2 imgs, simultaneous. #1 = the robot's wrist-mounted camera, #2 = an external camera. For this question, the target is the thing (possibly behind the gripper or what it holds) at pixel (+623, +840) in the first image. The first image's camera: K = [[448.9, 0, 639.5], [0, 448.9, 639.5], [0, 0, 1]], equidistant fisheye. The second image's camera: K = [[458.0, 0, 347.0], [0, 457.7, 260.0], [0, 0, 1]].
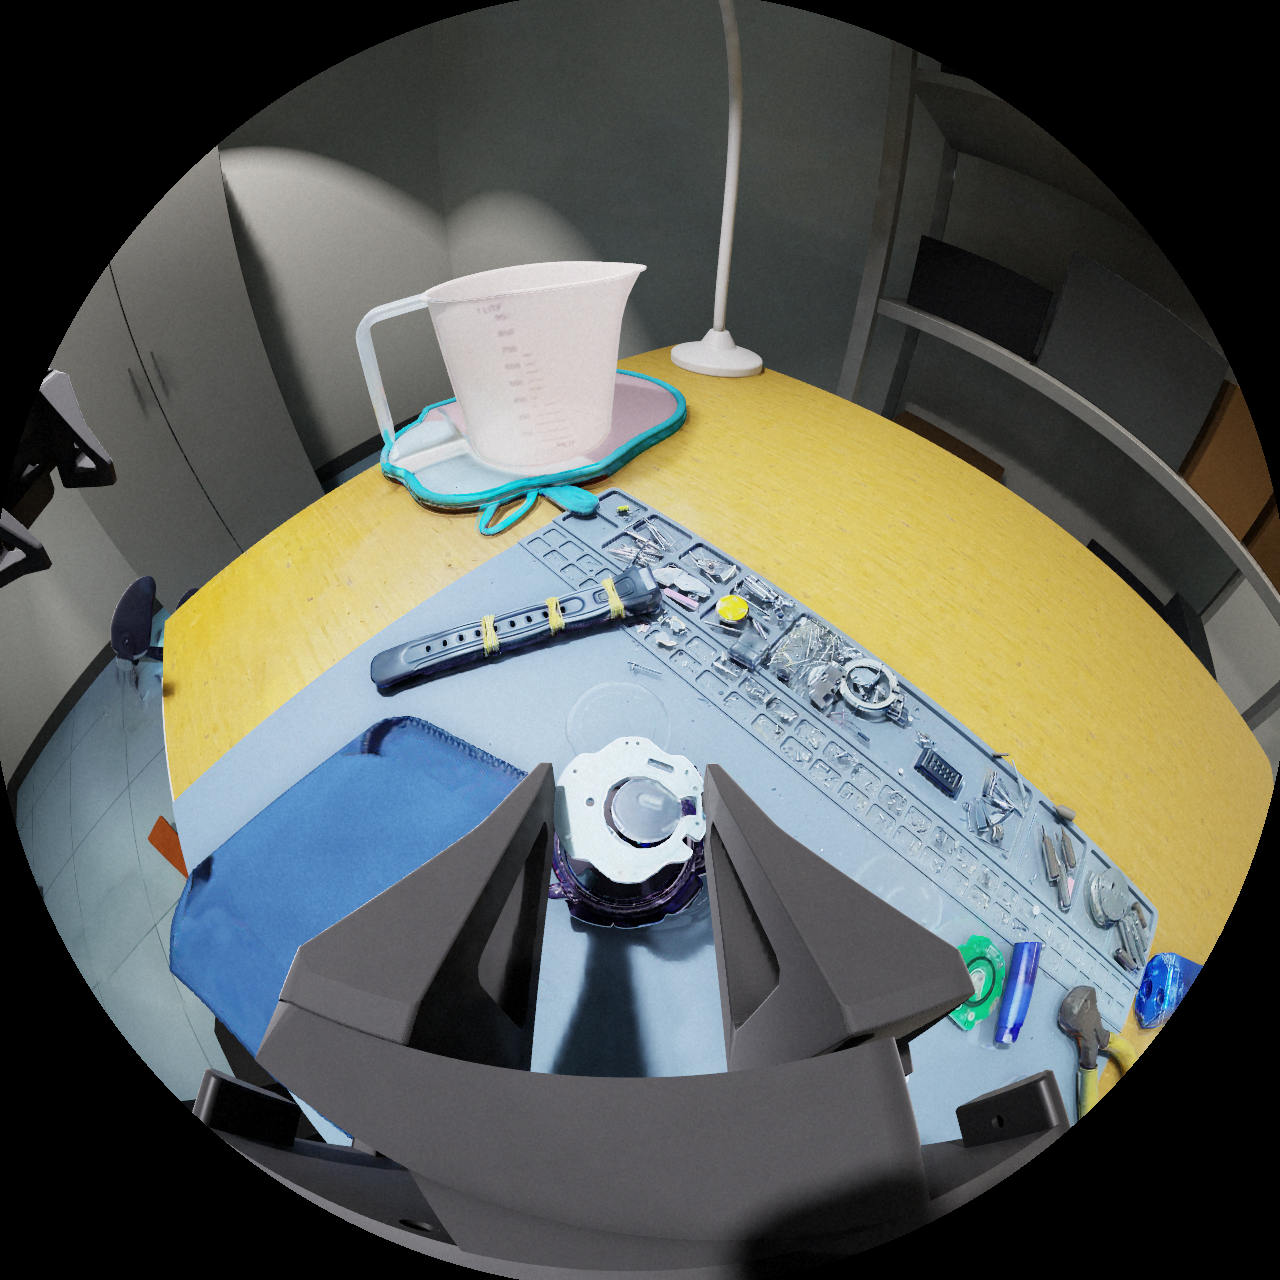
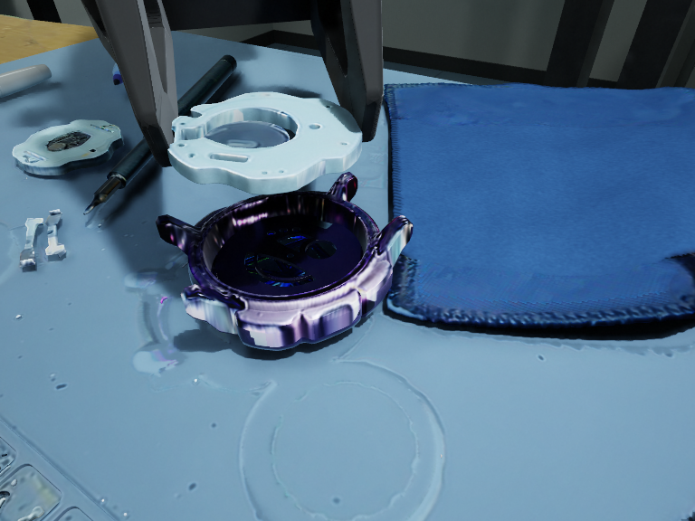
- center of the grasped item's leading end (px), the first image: (630,809)
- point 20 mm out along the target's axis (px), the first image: (622,827)
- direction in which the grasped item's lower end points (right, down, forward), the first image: [0.02, 0.62, 0.78]
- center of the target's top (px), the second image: (290,255)
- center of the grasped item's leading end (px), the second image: (267,143)
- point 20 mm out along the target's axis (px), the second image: (282,188)
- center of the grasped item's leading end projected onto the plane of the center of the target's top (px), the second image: (282,261)
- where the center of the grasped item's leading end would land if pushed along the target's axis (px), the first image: (631,834)
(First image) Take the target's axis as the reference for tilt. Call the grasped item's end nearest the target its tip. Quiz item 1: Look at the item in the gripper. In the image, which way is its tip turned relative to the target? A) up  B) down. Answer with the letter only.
B
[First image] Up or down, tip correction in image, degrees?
Up 2°
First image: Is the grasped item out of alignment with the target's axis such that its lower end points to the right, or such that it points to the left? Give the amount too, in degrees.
right, 1 degree
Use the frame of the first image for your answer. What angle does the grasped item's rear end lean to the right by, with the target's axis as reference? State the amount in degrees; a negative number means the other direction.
-1
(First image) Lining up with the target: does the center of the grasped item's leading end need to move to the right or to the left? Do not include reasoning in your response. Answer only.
left
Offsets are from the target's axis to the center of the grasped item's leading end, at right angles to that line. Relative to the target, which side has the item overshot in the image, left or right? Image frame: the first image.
Right
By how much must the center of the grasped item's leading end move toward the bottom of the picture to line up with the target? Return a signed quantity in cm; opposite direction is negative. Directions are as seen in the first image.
0.21
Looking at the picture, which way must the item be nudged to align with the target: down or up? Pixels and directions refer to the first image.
Down
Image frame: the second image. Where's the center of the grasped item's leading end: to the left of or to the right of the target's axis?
left
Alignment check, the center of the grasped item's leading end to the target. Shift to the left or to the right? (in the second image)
right
